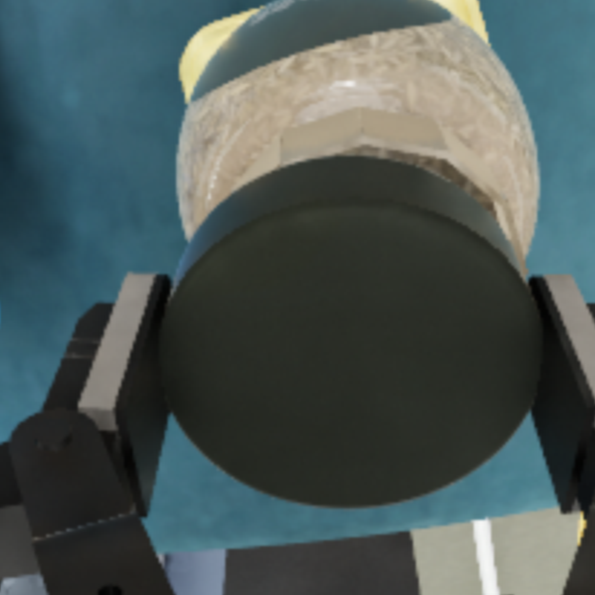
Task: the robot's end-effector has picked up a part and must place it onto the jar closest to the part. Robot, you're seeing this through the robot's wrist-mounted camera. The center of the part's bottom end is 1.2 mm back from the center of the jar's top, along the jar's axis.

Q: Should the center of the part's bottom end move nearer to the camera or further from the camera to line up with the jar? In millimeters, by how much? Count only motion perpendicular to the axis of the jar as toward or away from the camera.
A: 4.7 mm nearer
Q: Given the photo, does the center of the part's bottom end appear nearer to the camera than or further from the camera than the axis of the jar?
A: further
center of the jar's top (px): [372, 284]
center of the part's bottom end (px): [349, 313]
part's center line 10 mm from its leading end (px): [350, 345]
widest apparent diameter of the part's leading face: 346 px
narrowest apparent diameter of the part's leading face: 290 px
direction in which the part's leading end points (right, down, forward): [-0.08, -0.39, 0.92]
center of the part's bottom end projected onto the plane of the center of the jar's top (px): [348, 309]
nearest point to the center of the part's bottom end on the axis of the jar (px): [373, 288]
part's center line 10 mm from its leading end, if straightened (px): [351, 345]
